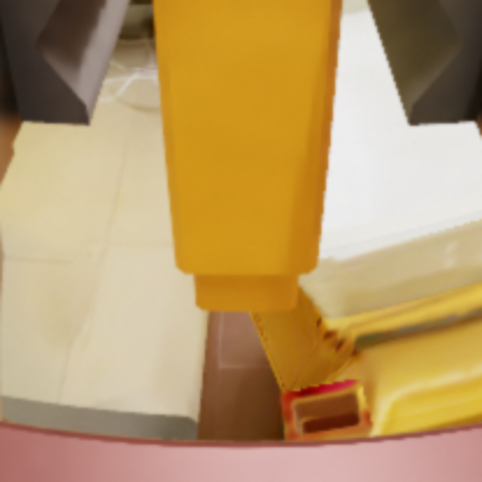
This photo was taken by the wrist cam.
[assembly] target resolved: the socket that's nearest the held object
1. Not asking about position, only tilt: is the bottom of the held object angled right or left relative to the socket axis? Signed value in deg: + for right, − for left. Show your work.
Bottom at (246, 287)
50 mm back along its center line: (247, 151)
If it were straight, that would be at (208, 188)
The difference has a component of 47.2 px right
At about 4.67 px/mm, that's 47.2 / 4.67 = 10.1 mm
Its upper end leans asin(10.1 / 50) = 12° that way, so its bottom points left
=> -12

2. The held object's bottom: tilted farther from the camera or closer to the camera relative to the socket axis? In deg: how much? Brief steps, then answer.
If it were straight, the held object would be seen about 27° from end-on
It's seen about 37° from end-on
Its upper end leans 37 - 27 = 10° farther from the camera, so its bottom points closer to the camera
=> Closer, 10 degrees

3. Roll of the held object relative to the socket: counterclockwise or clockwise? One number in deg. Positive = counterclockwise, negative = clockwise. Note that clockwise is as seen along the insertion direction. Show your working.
Across its bottom, its midline runs from (197, 287) to (295, 287)
Matched to the socket, that would run from (197, 289) to (294, 284)
So it's rolled about 4° clockwise
=> -4

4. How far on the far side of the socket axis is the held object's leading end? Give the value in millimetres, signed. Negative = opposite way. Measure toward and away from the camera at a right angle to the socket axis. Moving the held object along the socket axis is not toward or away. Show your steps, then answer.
Bottom at (246, 287), socket at (326, 412)
Gap along the axis ≈ 124.2 mm
Pushed straight in, it lands at (292, 403)
Its miss has a component of 18.1 px farther from the camera
Scale that way ≈ 2.14 px/mm
Offset = 18.1 / 2.14 = 8.5 mm
=> +8.5

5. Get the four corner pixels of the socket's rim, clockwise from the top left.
(290, 398), (355, 388), (362, 424), (295, 435)

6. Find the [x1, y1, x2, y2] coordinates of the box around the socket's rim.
[290, 388, 362, 435]

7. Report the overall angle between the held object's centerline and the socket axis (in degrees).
15 degrees
